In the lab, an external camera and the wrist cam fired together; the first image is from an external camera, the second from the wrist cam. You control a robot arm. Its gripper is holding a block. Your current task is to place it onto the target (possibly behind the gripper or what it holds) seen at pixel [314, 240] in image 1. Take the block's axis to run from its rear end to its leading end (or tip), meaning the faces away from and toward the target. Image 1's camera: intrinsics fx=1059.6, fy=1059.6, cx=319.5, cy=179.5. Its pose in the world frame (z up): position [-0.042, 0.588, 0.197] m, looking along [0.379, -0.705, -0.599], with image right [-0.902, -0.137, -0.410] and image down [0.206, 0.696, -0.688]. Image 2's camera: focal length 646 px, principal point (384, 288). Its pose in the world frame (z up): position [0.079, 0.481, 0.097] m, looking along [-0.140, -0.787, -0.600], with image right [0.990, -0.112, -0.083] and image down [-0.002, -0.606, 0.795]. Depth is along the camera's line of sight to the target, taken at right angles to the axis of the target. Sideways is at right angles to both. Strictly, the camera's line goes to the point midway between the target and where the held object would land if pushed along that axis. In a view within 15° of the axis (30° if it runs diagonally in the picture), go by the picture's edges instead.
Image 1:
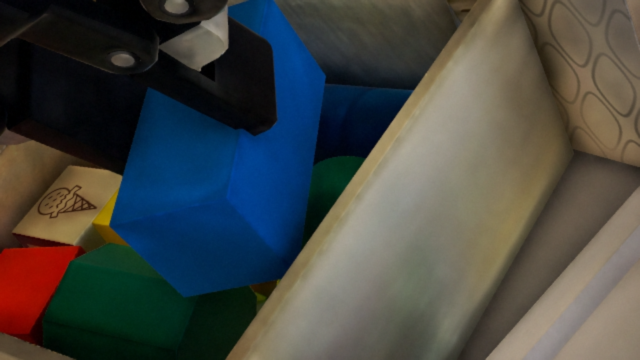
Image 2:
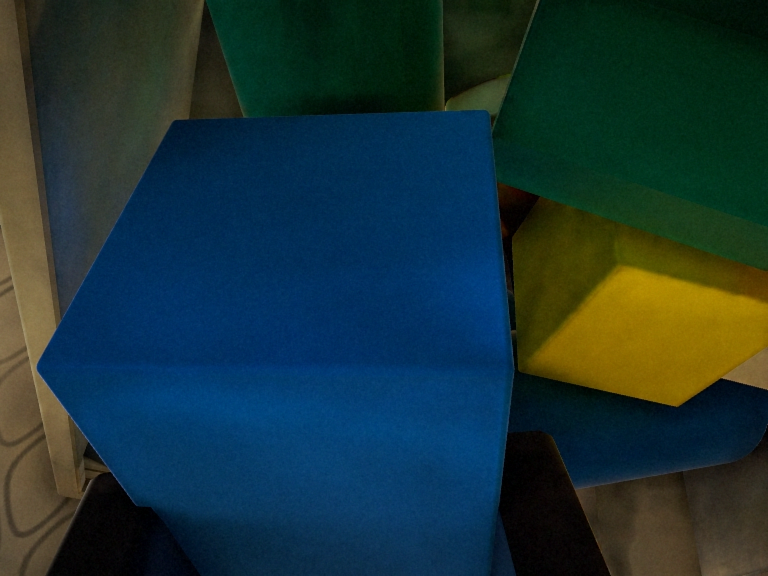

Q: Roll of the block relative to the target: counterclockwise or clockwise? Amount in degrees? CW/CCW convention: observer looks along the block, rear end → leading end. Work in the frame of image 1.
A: clockwise, 1°
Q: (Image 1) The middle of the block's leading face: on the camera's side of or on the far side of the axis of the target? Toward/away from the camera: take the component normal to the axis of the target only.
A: far side
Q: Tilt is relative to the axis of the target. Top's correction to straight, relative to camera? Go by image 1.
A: 5° away from the camera.
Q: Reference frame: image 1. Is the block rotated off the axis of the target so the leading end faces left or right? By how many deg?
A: right, 5°
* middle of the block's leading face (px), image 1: (258, 181)
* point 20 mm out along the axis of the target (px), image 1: (278, 183)
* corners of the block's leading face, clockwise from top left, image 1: (226, 103), (326, 75), (298, 276), (183, 298)
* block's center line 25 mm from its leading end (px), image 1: (202, 114)
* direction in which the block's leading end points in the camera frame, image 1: [0.45, 0.59, 0.67]
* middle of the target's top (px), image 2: (336, 199)
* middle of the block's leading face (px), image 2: (359, 327)
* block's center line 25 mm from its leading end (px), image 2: (335, 526)
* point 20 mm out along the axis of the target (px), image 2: (315, 316)
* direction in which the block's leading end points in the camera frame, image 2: [0.06, -0.71, 0.70]
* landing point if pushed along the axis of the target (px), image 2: (375, 206)
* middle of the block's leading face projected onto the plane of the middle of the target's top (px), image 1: (296, 239)
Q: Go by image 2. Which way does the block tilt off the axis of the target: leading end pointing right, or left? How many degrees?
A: 0°
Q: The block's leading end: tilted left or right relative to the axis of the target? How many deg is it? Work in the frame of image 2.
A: 0°
